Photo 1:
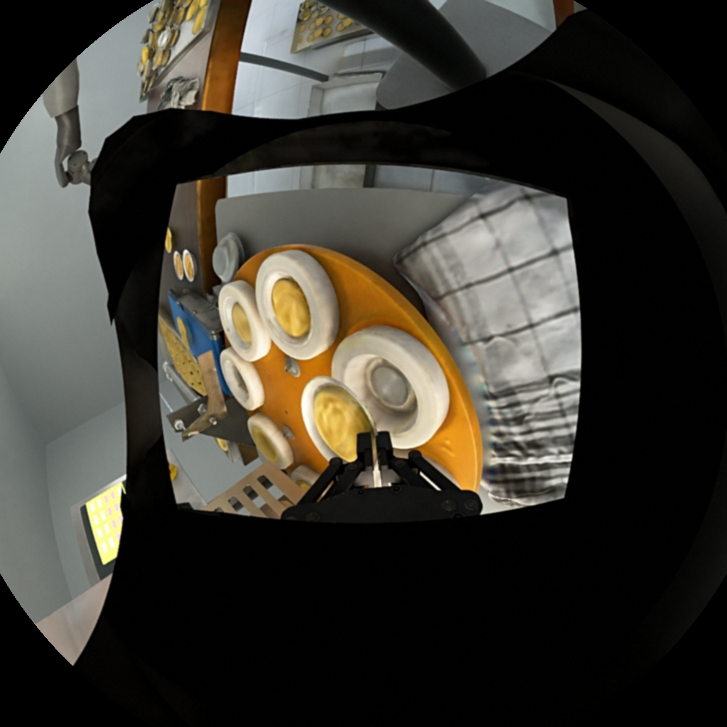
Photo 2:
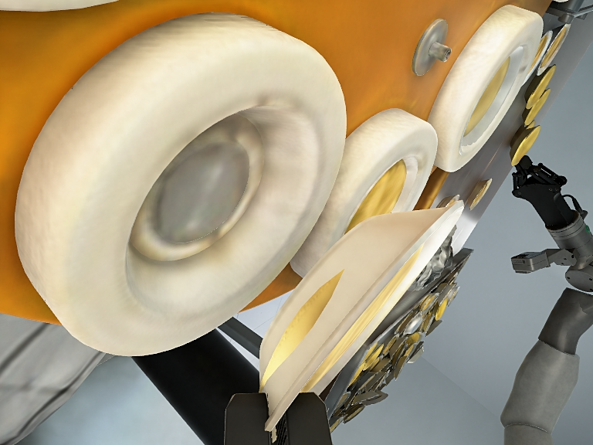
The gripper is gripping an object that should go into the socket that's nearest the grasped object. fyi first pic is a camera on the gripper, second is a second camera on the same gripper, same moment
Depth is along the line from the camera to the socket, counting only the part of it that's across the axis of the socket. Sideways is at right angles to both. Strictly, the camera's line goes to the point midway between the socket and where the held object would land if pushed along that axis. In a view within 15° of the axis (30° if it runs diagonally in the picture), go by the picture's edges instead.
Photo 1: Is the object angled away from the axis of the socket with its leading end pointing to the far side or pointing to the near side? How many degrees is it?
3.4° to the far side
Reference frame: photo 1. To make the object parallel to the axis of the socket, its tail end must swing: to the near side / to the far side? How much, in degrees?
3.4° to the far side
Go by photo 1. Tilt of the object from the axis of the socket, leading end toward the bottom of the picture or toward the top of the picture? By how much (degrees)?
5.2° down
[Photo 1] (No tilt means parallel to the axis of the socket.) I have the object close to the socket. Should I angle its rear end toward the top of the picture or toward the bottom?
Bottom
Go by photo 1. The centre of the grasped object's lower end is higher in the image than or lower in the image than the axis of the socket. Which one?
lower
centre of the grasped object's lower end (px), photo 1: (350, 420)
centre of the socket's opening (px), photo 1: (378, 396)
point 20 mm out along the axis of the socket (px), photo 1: (362, 409)
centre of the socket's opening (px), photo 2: (235, 217)
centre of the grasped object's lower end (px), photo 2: (323, 287)
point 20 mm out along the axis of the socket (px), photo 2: (284, 256)
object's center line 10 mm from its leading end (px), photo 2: (353, 313)
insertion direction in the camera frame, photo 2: [-0.73, -0.54, 0.42]
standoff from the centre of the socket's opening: 34.5 mm
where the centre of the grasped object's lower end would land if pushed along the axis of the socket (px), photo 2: (234, 216)
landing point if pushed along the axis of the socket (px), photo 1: (379, 397)
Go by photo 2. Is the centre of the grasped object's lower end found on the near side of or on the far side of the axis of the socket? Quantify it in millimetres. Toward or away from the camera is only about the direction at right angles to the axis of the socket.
0.9 mm to the near side
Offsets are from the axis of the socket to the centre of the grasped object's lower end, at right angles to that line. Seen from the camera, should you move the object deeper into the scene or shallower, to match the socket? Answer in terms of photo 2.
Deeper
